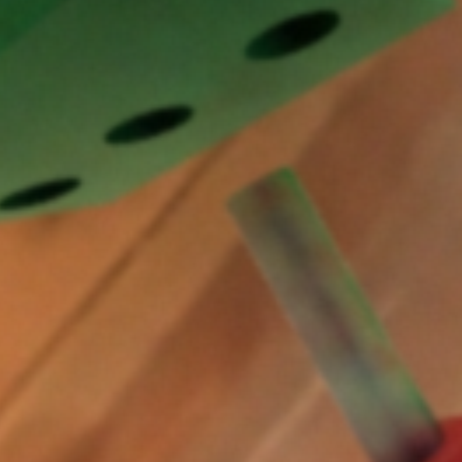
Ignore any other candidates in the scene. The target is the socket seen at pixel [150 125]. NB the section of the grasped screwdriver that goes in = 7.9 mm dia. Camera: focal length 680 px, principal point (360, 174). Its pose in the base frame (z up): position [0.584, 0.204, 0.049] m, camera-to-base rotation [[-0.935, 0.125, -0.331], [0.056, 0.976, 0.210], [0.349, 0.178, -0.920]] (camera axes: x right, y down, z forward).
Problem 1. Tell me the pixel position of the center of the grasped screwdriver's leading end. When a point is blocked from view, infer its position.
(256, 184)

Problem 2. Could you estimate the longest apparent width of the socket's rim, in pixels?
95 px

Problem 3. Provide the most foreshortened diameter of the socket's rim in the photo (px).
25 px

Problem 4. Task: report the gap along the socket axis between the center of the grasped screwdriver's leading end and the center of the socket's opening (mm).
9.7 mm

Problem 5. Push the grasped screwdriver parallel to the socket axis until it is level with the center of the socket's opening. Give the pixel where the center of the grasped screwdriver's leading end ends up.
(222, 98)

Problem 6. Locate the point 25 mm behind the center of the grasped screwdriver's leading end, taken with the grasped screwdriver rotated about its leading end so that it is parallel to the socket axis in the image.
(350, 419)

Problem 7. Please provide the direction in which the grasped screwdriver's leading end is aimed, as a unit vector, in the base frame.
[0.34, -0.86, -0.39]

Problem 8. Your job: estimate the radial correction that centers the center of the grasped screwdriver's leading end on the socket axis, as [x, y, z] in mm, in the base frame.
[7.3, 2.3, -1.3]

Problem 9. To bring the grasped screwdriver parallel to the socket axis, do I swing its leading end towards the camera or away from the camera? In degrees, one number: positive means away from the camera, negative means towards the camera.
0

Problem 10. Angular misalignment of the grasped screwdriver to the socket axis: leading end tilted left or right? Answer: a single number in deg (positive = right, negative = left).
-8

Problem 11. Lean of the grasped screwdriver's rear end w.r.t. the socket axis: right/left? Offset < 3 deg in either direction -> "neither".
right

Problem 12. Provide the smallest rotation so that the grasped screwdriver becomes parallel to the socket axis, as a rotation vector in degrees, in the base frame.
[-1, 3, -7]

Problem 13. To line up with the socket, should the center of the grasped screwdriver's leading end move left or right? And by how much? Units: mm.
left, 7.7 mm

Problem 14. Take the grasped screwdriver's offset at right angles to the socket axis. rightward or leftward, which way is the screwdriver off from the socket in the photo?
rightward

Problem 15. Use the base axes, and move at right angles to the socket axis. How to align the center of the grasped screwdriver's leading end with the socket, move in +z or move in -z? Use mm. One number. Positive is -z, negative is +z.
1.3
